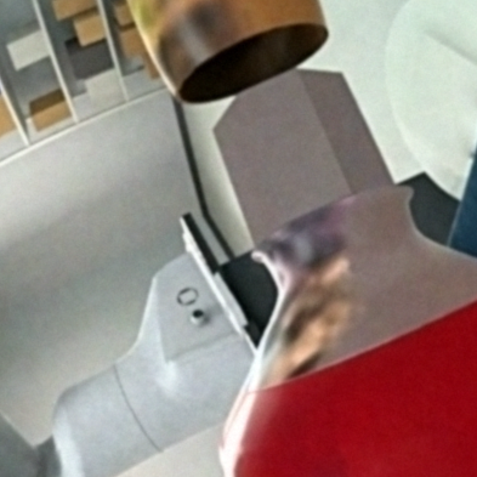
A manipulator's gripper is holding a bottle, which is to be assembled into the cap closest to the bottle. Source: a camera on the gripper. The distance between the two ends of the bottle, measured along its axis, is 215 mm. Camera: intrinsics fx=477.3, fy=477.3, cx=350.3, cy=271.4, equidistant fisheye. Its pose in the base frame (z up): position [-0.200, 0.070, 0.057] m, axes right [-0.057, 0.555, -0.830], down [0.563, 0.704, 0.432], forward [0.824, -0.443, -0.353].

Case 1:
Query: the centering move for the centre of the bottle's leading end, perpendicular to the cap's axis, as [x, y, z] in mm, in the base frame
[-2.1, 1.7, 2.7]

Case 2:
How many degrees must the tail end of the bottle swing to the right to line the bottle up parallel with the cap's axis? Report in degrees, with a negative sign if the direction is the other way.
1

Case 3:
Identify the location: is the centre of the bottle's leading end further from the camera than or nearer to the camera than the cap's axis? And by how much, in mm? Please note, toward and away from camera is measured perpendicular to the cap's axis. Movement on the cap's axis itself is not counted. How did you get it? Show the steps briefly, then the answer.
Leading end at (282,111), cap at (252,66)
Gap along the axis ≈ 8.6 mm
Pushed straight in, it lands at (263,68)
Its miss has a component of 6.0 px further from the camera
Scale that way ≈ 1.72 px/mm
Offset = 6.0 / 1.72 = 3.5 mm
Answer: further, 3.5 mm

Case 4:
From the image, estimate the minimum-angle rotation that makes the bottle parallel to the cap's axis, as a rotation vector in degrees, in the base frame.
[-5, 4, -14]

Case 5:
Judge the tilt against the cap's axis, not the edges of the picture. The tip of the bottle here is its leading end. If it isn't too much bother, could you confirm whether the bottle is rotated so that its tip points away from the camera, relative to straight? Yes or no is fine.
Yes

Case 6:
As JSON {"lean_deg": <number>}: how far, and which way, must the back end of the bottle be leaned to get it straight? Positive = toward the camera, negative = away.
{"lean_deg": -16}

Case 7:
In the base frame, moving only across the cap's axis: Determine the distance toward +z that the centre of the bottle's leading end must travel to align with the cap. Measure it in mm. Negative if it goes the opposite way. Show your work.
Move to the right ≈ -1.5 mm, along [-0.28, 0.22, -0.94]
Move further from the camera ≈ -3.5 mm, along [0.73, -0.58, -0.35]
z: -1.5 × -0.94 + -3.5 × -0.35 = 2.6 mm
Answer: 2.6

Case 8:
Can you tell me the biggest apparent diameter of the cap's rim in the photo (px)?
158 px

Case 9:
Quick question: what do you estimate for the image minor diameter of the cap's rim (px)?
48 px

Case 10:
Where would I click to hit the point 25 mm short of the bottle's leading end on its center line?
(338,243)

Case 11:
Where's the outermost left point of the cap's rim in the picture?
(181,100)

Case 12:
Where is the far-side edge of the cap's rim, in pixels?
(261,84)

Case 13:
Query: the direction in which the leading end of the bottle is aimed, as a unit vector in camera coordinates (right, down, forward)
[-0.39, -0.92, 0.11]
